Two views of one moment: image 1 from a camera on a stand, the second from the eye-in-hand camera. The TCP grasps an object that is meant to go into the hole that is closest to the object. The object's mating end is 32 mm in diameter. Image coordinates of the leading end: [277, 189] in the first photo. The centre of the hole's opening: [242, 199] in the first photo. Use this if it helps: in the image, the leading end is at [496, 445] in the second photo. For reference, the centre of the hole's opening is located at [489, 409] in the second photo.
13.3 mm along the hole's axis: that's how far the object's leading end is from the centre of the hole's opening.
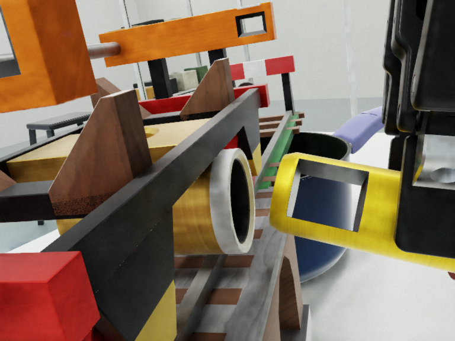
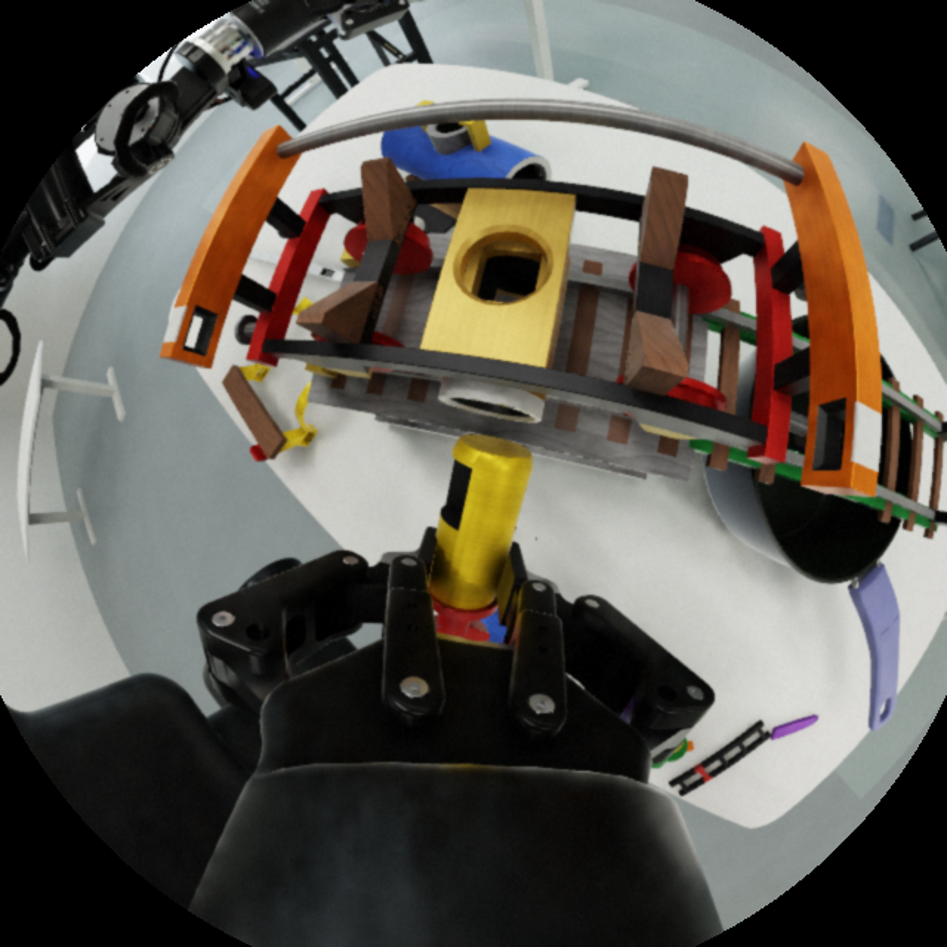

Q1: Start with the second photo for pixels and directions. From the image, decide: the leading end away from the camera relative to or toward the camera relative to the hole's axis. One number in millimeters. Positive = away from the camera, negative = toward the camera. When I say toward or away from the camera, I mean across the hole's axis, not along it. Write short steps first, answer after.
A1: The second photo: leading end at [496, 445], hole at [489, 409]
The first photo: leading end at [277, 189], hole at [242, 199]
Let g be the gap along the axis, d the offset away from the second photo's camera, and s the offset to the right in the second photo
s ≈ 5.5 mm
In the second photo it looks 12.9 mm out along the axis: 0.99 g + 0.12 d = 12.9
In the first photo it looks -3.2 mm across the axis (down is positive): 0.98 d - 0.19 s = -3.2
Solving: g = 13.3 mm, d = -2.2 mm
Final answer: -2.2

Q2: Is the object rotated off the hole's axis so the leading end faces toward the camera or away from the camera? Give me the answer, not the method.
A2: toward

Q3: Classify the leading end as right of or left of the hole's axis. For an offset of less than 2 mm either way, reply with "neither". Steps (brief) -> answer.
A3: Leading end at [496, 445], hole at [489, 409]
Gap along the axis ≈ 13.3 mm
Pushed straight in, it lands at [503, 411]
Its miss has a component of 14.2 px right
Scale that way ≈ 2.59 px/mm
Offset = 14.2 / 2.59 = 5.5 mm
Final answer: right

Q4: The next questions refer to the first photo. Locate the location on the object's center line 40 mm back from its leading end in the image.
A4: [383, 212]

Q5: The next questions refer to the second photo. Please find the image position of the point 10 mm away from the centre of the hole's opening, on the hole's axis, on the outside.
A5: [483, 434]

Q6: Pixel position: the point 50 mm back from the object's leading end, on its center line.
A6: [469, 555]

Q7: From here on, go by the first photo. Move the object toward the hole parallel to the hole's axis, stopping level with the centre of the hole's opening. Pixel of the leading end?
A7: [245, 191]
